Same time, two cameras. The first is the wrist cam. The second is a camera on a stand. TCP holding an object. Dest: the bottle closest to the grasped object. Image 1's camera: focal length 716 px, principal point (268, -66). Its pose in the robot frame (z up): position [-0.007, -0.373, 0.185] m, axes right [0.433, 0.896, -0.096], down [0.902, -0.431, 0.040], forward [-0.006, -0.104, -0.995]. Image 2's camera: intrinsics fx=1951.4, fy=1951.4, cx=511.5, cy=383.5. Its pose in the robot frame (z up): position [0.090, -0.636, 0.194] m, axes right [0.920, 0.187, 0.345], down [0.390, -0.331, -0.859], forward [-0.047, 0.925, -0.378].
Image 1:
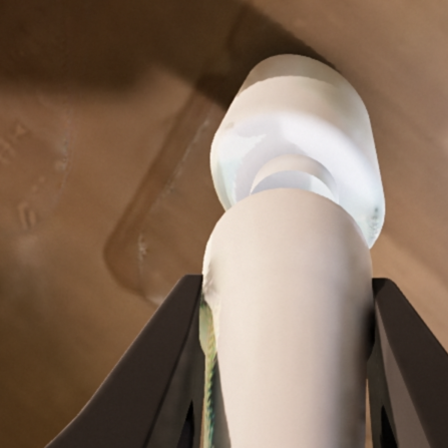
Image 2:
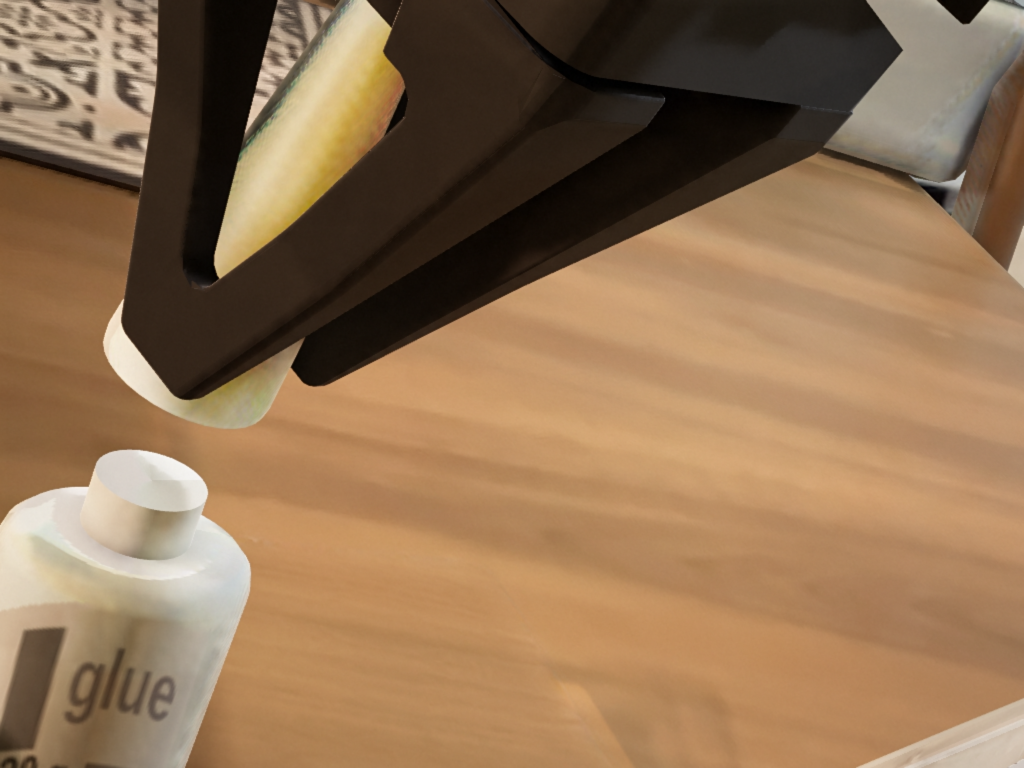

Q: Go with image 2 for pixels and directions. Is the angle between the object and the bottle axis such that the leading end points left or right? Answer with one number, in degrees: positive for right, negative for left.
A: -9
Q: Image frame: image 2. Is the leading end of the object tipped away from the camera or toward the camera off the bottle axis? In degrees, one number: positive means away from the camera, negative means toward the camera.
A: 4
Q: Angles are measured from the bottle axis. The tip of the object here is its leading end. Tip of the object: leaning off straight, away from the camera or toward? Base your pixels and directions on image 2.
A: Away
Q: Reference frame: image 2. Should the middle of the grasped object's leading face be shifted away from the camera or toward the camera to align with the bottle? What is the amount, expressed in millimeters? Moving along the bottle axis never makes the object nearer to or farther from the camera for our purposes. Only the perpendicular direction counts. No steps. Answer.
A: Toward, 0.7 mm
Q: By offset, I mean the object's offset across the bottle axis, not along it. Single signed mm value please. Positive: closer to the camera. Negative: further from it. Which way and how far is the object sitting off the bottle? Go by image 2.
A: -0.7
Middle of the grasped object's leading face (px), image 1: (288, 258)
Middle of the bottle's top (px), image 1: (291, 215)
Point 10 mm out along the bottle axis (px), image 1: (287, 242)
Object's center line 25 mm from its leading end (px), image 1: (283, 401)
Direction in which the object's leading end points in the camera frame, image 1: [0.05, -0.21, 0.98]
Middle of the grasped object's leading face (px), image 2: (185, 374)
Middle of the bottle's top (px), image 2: (152, 480)
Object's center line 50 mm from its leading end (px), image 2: (358, 62)
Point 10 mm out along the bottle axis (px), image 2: (172, 417)
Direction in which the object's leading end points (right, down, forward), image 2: [-0.49, 0.77, 0.41]
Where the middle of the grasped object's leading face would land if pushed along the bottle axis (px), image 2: (151, 477)
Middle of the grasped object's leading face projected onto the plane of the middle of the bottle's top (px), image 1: (294, 211)
